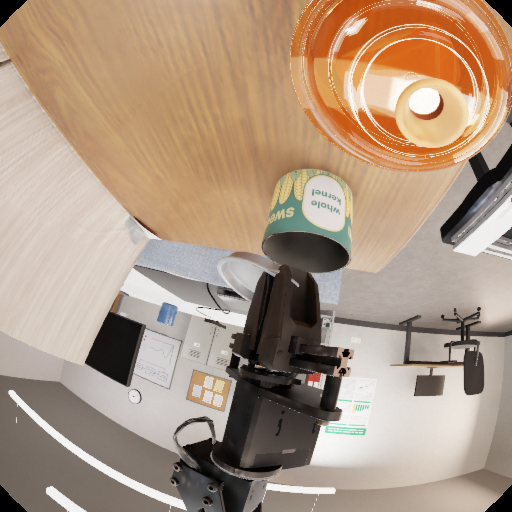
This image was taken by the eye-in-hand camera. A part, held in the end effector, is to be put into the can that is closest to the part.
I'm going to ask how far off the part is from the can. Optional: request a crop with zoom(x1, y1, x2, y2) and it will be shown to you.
zoom(90, 120, 360, 390)
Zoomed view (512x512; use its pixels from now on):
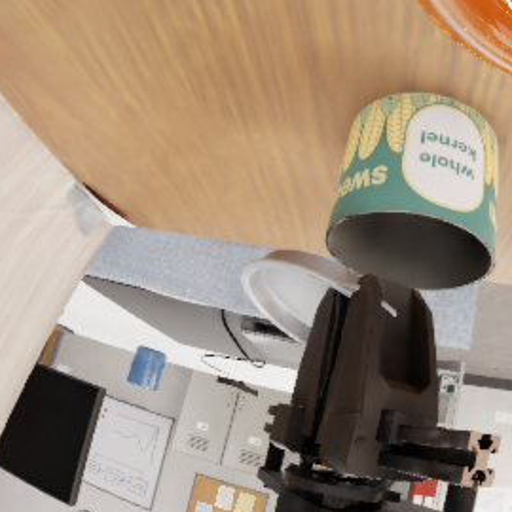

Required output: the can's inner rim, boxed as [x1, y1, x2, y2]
[329, 211, 491, 287]

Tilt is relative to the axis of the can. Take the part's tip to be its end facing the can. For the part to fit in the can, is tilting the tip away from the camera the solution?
No

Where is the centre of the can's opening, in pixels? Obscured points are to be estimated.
[409, 255]

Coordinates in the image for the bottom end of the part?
[332, 304]

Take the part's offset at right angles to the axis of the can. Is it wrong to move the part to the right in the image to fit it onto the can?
No

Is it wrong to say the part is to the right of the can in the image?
Yes

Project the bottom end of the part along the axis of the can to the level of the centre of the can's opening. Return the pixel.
[345, 244]

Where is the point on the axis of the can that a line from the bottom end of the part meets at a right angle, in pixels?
[399, 316]

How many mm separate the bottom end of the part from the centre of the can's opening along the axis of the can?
24.3 mm

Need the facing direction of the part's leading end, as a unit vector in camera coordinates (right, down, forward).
[0.47, -0.76, 0.46]
